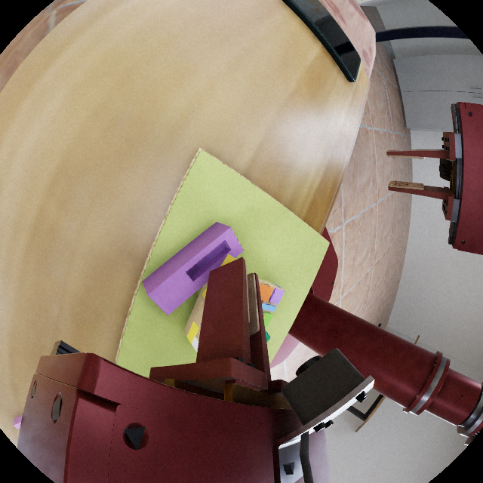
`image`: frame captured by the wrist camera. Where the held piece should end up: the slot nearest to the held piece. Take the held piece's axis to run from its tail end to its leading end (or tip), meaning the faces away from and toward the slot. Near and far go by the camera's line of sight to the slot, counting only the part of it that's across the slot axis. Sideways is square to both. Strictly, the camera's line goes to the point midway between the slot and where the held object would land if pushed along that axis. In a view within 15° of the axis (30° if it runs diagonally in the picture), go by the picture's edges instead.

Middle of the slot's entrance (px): (209, 260)
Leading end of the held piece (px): (219, 276)
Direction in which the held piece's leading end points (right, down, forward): [-0.51, -0.28, 0.81]
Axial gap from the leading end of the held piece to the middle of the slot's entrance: 3.6 mm
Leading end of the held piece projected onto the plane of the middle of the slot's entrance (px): (216, 274)
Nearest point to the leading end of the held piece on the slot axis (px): (211, 262)
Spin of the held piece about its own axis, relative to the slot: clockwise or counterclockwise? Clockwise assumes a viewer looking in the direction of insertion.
Counterclockwise
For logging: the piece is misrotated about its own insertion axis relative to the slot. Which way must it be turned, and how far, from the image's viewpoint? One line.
clockwise 22 degrees
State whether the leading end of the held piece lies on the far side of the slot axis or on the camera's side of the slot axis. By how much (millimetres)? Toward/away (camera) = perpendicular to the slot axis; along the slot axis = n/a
Far side, 11.4 mm
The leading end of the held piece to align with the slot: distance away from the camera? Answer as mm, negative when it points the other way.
-11.4
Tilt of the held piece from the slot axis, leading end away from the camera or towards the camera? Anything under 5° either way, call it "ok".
ok
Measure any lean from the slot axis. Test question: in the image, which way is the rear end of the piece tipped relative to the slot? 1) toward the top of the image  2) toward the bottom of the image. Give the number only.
2
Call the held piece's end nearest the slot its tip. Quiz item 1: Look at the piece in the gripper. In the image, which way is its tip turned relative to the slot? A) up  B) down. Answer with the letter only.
A
